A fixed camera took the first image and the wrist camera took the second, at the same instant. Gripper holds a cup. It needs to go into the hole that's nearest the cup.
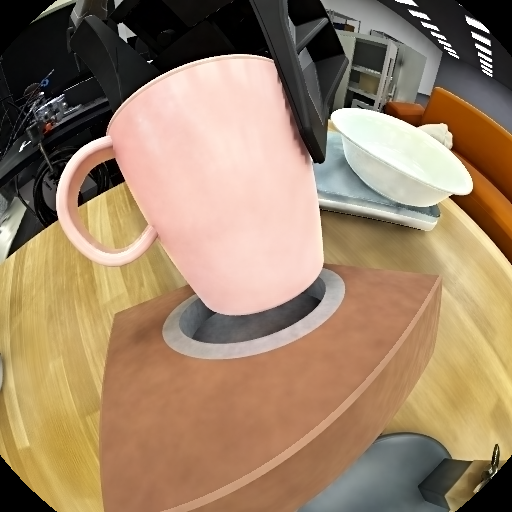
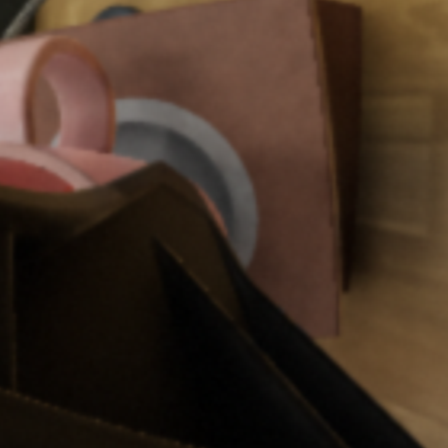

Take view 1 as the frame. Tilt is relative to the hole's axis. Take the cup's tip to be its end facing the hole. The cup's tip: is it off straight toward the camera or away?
Away, by 8°.
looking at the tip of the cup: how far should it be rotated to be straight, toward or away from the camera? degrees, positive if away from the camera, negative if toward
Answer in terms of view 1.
-8°
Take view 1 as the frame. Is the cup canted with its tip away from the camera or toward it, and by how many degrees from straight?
Tip away from the camera, 8°
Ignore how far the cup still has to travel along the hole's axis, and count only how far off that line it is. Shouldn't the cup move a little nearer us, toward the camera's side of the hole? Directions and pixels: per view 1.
Yes
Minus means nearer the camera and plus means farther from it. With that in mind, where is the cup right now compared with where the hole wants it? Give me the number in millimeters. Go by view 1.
+6 mm
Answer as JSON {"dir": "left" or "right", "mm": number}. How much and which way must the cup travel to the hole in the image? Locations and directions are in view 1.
{"dir": "left", "mm": 7}
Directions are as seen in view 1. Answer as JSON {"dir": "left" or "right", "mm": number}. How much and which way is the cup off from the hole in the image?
{"dir": "right", "mm": 7}
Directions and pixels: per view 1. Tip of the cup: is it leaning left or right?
Right.
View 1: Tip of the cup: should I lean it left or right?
Left.
